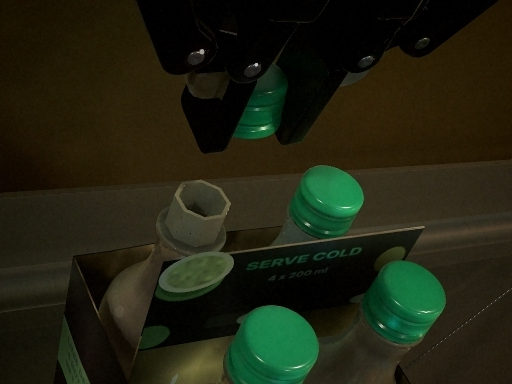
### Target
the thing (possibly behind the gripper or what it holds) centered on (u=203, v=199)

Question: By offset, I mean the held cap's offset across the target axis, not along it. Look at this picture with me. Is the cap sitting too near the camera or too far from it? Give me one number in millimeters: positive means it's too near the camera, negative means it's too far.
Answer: -3 mm
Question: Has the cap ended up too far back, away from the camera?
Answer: Yes
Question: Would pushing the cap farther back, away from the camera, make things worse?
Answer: Yes
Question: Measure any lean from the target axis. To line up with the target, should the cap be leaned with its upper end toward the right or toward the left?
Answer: Its upper end should be leaned toward the right.
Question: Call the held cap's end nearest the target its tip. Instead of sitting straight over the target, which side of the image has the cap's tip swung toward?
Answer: Right
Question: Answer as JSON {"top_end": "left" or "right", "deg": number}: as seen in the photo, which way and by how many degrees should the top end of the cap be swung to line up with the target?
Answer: {"top_end": "right", "deg": 9}
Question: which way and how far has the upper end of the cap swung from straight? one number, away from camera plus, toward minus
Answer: +4°
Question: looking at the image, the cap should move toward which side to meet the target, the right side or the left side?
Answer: the left side
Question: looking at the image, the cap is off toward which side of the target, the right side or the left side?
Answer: the right side
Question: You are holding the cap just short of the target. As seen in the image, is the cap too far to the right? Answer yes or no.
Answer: Yes
